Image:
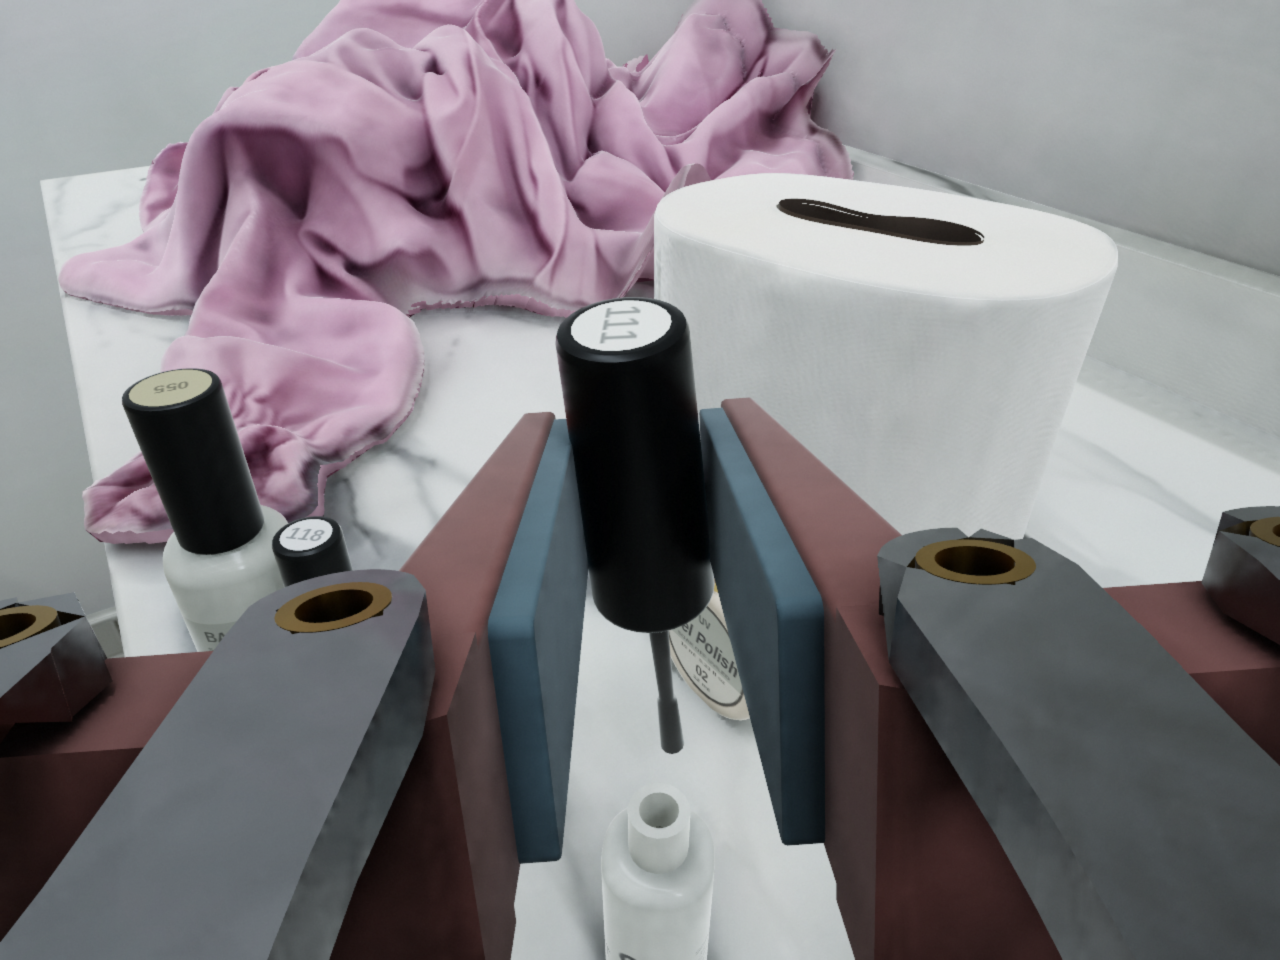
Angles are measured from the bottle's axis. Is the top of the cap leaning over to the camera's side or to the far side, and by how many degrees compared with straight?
To the camera's side, 5 degrees.
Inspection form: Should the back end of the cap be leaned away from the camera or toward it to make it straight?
The back end should be leaned 5° away from the camera.
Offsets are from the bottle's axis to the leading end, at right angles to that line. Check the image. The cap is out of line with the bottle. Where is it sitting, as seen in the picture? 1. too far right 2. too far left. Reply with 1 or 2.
1
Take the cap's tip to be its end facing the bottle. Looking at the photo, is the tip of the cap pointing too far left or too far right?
It's pointing too far right.
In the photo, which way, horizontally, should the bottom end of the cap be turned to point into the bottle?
Left
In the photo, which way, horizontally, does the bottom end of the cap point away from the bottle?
Right
